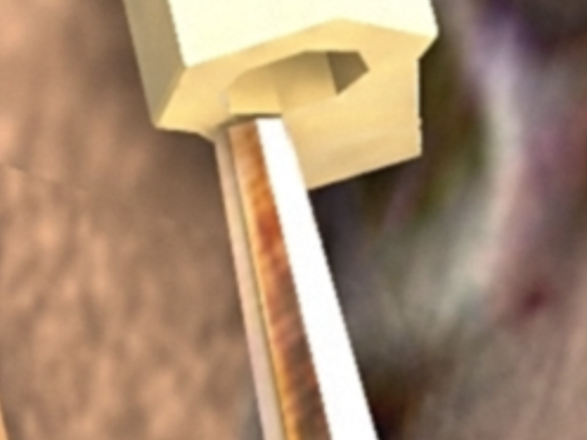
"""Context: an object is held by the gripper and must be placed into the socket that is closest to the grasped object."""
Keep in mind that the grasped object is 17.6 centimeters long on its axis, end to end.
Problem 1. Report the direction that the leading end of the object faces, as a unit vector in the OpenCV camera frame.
[-0.21, -0.96, 0.19]
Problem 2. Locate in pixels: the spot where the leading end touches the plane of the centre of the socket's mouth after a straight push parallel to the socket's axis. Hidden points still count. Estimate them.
[248, 120]
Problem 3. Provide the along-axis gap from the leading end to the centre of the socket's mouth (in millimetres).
1
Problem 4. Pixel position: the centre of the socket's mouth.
[293, 83]
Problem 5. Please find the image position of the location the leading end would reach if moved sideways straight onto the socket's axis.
[296, 96]
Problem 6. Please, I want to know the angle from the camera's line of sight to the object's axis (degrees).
72.3
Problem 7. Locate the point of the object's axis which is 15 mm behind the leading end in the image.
[292, 315]
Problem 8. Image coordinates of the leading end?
[250, 132]
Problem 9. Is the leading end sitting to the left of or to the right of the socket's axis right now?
Left
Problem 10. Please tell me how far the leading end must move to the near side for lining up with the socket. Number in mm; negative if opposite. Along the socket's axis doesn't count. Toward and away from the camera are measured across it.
6
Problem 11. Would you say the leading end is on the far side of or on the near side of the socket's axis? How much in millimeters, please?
6 mm to the far side
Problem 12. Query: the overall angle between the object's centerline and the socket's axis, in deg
1.7
